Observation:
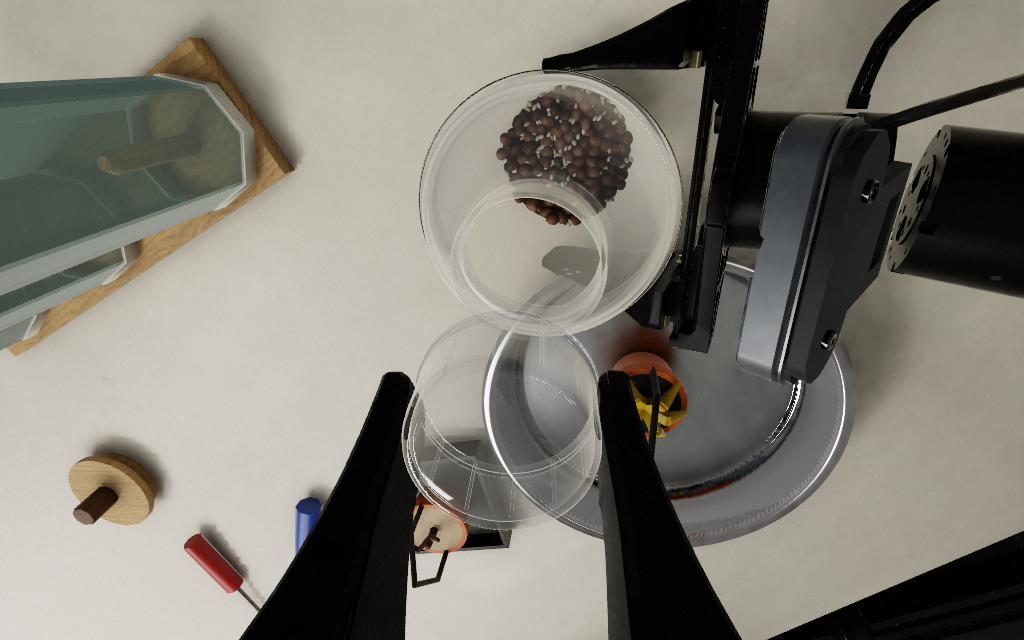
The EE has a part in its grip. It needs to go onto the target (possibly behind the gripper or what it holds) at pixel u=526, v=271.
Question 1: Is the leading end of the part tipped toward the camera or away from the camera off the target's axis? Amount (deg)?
Away, 6 degrees

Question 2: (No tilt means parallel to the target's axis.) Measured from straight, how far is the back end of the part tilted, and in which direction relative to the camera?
6°, toward the camera

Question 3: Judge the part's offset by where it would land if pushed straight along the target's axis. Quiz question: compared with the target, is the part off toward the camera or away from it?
Away from it

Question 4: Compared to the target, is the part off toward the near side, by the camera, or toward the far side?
Toward the far side, 27.6 mm.

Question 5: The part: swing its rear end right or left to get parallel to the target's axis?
Left
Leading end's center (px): (507, 395)
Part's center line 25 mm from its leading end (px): (500, 454)
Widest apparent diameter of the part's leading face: 184 px
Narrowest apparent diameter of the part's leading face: 161 px
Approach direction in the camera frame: [0.15, -0.44, 0.89]
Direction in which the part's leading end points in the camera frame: [0.06, -0.37, 0.93]
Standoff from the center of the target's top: 15.7 mm
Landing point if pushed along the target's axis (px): (516, 363)
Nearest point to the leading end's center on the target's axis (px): (518, 296)
